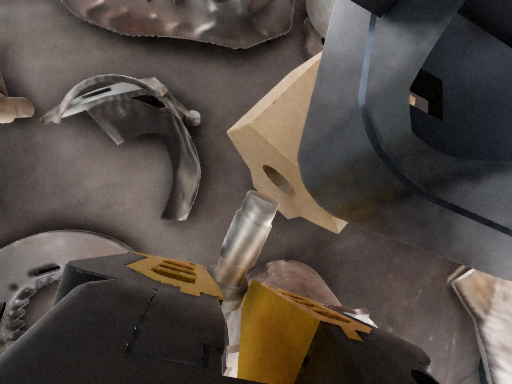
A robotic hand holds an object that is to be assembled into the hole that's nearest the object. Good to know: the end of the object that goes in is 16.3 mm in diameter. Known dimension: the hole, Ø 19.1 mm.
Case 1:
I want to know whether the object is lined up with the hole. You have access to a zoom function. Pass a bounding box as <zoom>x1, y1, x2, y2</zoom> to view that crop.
<zoom>160, 120, 370, 330</zoom>
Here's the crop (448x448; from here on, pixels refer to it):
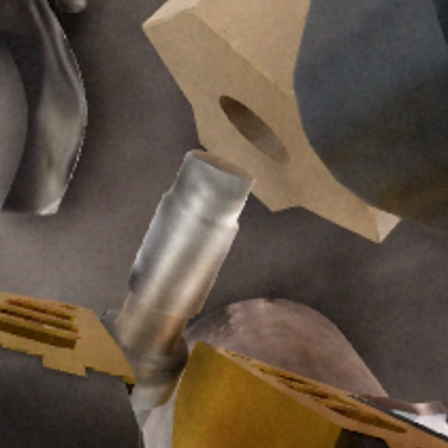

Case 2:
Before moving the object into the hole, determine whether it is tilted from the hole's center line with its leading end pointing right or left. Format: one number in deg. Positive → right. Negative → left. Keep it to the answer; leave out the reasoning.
-20

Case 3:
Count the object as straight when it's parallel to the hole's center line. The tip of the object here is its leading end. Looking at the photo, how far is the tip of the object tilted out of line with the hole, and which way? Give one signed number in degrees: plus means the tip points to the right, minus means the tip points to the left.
-20°

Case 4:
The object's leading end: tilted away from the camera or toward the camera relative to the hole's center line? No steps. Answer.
toward

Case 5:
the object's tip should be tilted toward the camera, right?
no

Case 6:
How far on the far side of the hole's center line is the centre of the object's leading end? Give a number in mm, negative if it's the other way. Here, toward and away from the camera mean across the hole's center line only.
-1.8

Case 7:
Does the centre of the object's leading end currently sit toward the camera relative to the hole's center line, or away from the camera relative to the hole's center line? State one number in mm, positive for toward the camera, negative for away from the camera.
1.8

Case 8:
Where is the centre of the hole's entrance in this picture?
[253, 130]

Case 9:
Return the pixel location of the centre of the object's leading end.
[222, 163]

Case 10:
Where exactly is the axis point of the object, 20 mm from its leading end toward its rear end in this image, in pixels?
[182, 254]

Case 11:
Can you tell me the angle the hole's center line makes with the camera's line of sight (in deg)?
76

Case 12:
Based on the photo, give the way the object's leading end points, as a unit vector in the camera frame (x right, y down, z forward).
[0.40, -0.90, -0.16]

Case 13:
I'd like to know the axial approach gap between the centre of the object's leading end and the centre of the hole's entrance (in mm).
9.4

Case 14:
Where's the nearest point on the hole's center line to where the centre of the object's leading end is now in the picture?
[221, 163]

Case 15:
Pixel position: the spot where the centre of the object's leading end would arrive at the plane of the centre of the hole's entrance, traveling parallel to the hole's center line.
[255, 129]
